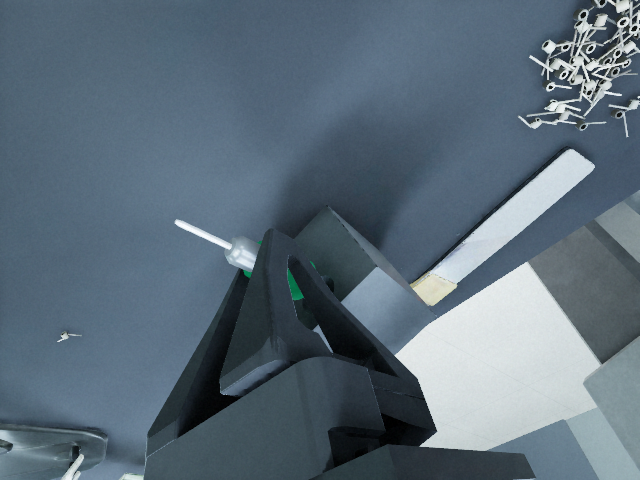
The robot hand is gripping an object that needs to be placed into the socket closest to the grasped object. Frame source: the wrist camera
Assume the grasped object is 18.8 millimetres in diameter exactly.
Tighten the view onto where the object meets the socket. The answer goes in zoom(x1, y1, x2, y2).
zoom(150, 130, 380, 360)
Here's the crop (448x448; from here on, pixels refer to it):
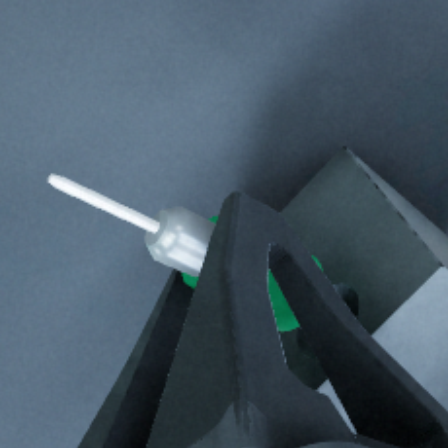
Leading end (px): (298, 294)
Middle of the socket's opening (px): (327, 320)
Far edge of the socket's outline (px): (306, 306)
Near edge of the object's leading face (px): (319, 308)
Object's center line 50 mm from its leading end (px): (108, 205)
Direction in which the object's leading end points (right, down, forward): [0.71, 0.41, 0.58]
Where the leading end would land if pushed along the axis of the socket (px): (325, 312)
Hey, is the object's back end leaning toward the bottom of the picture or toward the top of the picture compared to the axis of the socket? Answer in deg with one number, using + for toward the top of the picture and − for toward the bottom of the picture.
-7
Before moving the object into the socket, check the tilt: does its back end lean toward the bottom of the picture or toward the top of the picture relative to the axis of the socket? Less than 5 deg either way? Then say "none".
Down
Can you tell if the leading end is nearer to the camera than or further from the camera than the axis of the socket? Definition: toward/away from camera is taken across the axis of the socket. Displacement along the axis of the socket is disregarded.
Further
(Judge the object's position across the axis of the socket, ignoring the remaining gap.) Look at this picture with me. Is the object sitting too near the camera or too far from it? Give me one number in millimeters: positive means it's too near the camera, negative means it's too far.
-2 mm
